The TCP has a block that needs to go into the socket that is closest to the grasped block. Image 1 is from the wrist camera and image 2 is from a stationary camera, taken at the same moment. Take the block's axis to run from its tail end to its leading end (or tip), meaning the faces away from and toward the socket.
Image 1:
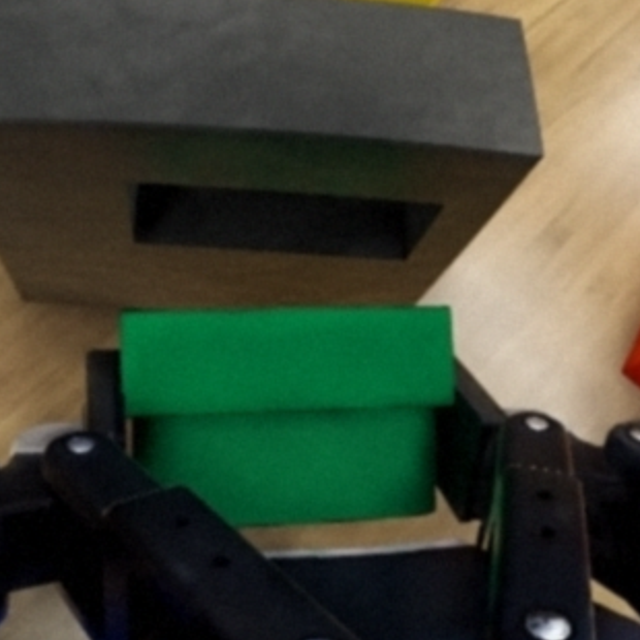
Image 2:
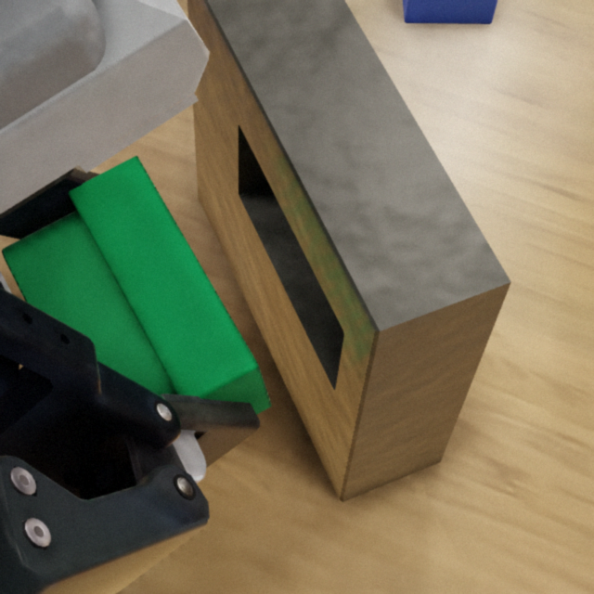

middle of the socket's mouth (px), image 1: (280,224)
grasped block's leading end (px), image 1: (278,319)
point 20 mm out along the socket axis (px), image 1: (278,314)
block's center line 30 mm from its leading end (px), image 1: (282,469)
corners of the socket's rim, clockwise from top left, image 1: (126,182), (446,204), (404,261), (133,243)
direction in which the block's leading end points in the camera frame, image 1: [-0.02, -0.99, 0.13]
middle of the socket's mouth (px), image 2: (286,257)
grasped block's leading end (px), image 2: (205,281)
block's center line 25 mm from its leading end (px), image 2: (113,330)
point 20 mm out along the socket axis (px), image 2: (211,283)
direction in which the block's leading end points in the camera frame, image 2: [0.87, -0.48, 0.12]
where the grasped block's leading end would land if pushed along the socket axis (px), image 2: (286,252)
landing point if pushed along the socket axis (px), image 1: (280,220)
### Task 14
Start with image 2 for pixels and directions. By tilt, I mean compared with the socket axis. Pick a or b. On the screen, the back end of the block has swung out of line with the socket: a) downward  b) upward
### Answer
a
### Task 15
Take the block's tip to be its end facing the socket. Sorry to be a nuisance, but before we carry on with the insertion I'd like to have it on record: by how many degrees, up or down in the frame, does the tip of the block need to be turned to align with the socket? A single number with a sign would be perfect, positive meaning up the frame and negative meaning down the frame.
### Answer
-9°
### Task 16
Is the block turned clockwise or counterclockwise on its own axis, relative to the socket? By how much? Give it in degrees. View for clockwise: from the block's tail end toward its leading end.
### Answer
clockwise, 3 degrees
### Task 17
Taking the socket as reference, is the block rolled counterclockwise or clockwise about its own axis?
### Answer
clockwise
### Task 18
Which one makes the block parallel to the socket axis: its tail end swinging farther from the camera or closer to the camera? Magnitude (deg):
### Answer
closer, 6 degrees
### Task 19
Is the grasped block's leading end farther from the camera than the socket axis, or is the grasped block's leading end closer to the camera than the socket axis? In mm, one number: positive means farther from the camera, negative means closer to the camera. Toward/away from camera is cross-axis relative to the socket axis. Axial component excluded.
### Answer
-1.6
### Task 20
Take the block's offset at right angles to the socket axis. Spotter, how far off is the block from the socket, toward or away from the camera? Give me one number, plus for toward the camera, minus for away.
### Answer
+1.6 mm
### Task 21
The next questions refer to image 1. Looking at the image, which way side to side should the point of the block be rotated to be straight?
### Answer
Right
